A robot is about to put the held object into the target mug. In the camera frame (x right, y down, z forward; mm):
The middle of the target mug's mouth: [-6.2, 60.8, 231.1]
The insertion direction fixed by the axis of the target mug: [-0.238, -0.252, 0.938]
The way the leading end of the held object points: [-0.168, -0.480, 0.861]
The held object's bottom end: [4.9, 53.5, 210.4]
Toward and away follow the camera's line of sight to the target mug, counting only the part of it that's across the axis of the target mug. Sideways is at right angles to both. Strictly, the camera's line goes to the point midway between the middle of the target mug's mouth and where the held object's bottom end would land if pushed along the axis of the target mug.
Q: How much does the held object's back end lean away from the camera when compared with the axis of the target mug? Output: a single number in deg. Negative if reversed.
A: 11

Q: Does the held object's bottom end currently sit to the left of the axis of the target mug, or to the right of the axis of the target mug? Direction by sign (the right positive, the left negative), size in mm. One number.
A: 10.7

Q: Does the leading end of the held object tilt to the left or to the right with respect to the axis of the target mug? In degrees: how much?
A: right, 9 degrees

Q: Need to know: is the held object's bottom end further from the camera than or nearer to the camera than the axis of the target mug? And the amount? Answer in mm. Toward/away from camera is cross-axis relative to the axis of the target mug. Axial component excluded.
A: nearer, 9.0 mm
